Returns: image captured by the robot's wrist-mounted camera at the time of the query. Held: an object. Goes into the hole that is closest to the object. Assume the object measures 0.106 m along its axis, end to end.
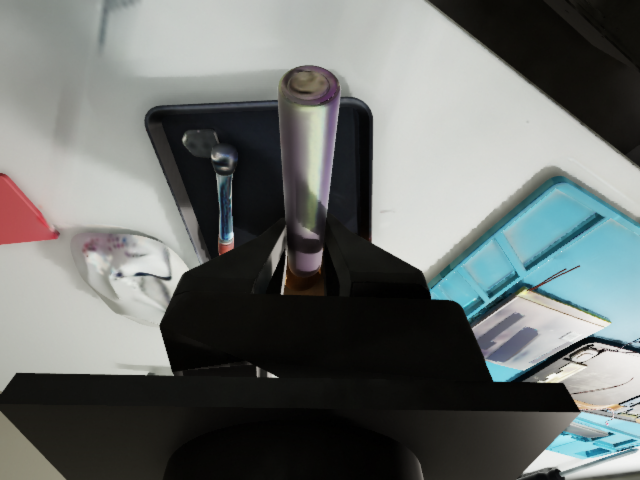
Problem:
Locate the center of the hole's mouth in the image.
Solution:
[300, 272]

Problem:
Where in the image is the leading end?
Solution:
[304, 262]

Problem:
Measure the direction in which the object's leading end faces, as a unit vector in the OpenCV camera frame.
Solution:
[-0.05, 0.50, 0.86]

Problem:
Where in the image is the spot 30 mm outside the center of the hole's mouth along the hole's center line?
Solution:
[293, 241]

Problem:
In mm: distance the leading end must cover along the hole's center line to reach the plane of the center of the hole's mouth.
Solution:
4.6 mm

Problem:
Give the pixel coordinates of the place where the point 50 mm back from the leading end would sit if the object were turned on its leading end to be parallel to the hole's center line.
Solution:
[291, 201]

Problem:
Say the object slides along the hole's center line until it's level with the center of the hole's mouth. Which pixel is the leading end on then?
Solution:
[305, 266]

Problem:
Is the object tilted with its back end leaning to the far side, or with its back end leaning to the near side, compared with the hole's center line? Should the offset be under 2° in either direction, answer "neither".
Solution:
Near side

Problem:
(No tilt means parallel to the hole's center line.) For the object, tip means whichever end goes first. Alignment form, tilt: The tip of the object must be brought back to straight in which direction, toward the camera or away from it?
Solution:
The tip must be brought back 4.3° toward the camera.

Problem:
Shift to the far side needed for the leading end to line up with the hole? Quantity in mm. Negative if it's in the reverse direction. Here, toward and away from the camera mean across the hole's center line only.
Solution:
-2.7

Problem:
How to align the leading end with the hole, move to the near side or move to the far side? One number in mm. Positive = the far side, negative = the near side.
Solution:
-2.7

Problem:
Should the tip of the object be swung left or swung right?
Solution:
It should be swung right.

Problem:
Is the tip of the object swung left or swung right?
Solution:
It's swung left.

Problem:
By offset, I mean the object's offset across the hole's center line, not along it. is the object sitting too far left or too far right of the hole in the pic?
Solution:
too far right
